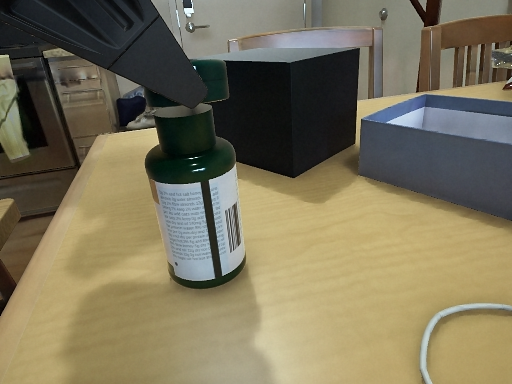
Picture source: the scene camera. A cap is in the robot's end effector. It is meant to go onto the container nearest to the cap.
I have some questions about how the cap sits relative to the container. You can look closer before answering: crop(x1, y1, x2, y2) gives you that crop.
crop(100, 10, 270, 180)
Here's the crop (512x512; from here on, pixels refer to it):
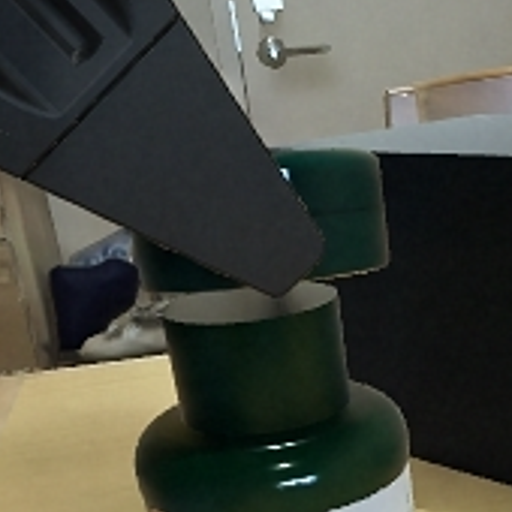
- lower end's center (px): (269, 278)
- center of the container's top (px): (250, 300)
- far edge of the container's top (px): (248, 283)
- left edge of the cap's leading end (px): (144, 293)
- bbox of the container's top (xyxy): [160, 281, 338, 323]
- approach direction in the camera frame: [0.07, 0.89, 0.44]
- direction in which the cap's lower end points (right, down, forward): [0.10, 0.94, 0.32]
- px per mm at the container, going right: 5.7
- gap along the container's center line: 6.4 mm
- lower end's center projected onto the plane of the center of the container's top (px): (275, 318)
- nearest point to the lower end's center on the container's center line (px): (244, 264)
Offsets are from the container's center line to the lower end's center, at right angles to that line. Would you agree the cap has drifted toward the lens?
Yes
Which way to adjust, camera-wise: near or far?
Far.
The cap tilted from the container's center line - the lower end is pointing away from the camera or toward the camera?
toward
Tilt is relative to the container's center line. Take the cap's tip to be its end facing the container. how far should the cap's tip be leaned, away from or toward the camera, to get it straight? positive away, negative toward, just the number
+8°
